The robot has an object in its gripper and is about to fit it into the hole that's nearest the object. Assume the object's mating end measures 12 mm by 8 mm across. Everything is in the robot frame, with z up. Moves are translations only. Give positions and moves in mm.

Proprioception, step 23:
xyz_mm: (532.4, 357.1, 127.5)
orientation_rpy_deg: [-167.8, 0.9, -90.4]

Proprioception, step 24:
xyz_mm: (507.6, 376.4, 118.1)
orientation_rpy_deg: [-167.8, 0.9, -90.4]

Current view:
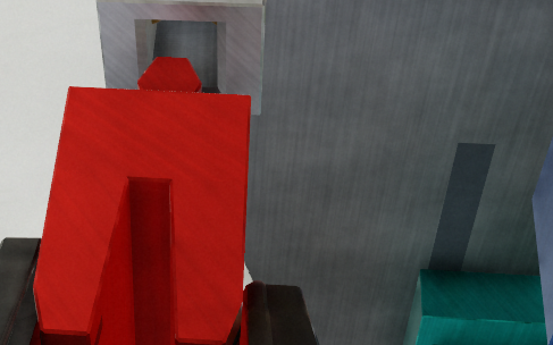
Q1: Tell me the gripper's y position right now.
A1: 376.4 mm
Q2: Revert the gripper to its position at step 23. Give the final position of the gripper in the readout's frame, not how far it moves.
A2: (532.4, 357.1, 127.5)
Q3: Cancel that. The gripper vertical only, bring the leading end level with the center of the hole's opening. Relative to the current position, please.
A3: (0.0, 0.0, -2.8)
